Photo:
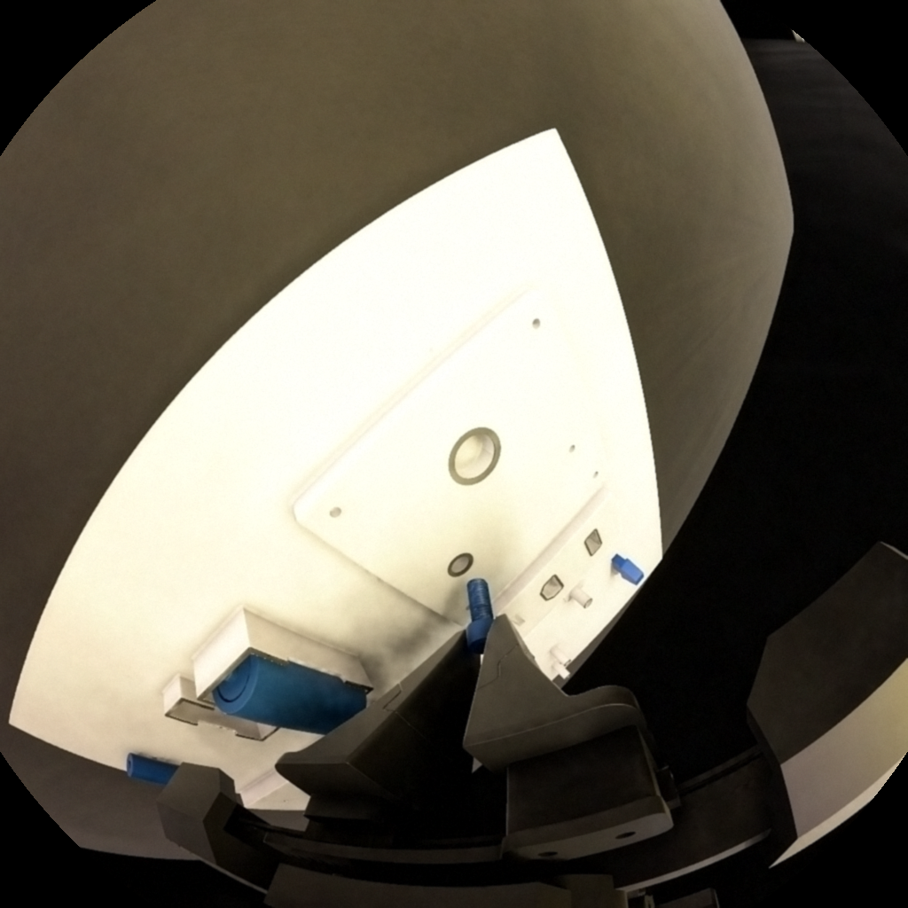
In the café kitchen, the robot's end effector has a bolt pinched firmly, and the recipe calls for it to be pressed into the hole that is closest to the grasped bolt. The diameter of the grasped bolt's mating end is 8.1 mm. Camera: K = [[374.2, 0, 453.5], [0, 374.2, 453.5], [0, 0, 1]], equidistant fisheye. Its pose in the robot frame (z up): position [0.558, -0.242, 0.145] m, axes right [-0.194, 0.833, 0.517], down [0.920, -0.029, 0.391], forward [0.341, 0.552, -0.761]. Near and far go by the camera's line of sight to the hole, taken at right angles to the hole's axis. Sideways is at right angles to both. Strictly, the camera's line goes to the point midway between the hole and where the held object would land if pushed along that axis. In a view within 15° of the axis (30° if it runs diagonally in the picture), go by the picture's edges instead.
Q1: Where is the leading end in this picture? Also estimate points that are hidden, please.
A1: [477, 584]
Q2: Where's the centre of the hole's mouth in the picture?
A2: [460, 565]
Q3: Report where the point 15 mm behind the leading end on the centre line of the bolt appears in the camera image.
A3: [481, 615]
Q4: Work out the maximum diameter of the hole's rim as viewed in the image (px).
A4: 21 px
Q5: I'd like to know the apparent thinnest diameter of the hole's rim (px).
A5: 13 px
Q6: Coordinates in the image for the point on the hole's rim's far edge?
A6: [464, 569]
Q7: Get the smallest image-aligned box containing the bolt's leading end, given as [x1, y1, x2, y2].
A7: [466, 578, 487, 590]
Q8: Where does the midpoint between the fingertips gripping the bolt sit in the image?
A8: [489, 627]
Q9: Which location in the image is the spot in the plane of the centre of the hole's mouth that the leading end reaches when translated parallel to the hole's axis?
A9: [459, 564]
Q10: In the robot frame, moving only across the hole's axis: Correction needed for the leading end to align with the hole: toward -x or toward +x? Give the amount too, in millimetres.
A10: +x, 0.3 mm
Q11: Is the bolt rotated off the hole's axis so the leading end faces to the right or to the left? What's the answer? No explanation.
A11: right
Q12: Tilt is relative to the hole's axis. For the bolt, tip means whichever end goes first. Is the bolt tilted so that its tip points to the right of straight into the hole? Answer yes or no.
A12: yes
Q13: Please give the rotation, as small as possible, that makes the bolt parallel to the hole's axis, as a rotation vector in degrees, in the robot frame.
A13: [-25, -10, 0]
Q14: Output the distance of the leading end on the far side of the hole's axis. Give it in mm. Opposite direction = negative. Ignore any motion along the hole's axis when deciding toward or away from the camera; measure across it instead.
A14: -0.7
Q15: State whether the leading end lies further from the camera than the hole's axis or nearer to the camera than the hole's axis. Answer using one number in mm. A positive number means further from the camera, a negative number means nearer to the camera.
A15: -0.7
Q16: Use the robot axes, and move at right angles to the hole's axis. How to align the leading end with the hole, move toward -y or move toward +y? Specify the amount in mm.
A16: +y, 0.7 mm
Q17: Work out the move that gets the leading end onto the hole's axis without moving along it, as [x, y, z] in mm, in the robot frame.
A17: [0.3, 0.7, 0.0]
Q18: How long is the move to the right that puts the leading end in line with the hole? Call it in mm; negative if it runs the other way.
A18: +0.3
